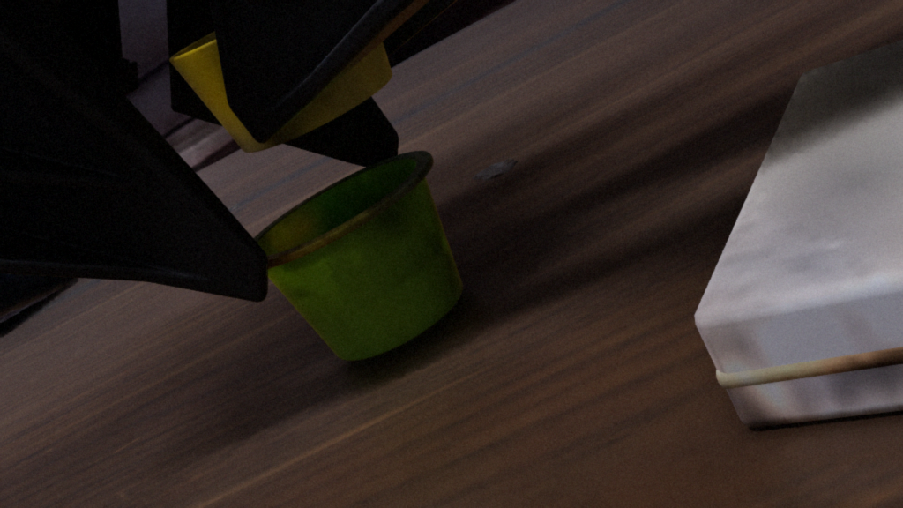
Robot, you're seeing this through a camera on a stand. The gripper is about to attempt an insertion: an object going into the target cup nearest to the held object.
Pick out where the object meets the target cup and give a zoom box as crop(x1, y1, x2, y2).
crop(150, 0, 560, 410)
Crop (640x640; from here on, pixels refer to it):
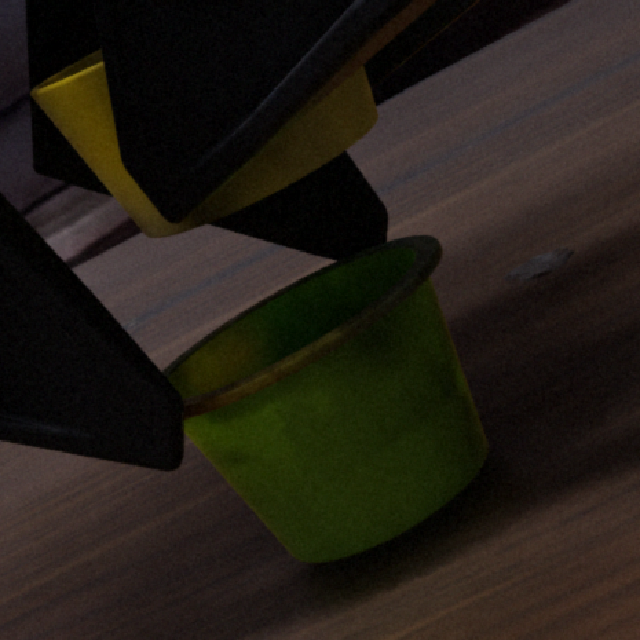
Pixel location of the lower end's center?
(262,174)
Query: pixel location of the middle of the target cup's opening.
(287,320)
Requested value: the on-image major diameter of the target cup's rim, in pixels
289
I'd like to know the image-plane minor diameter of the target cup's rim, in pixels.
57
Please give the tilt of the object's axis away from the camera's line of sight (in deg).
81
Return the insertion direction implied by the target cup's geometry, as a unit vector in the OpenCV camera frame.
[0.46, 0.84, 0.29]
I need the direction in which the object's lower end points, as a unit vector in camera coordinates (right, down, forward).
[0.43, 0.84, 0.34]
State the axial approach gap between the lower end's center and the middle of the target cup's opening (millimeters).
22.3
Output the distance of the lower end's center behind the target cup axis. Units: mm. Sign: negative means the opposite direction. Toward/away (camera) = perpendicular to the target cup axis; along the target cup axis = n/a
3.0
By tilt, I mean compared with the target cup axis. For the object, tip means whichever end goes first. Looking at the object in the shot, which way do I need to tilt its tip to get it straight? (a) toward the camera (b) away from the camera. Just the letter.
a
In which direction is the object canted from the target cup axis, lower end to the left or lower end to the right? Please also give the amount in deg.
1° left
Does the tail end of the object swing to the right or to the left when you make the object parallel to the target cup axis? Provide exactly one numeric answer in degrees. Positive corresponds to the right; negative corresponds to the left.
-1
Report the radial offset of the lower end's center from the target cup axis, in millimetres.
8.9
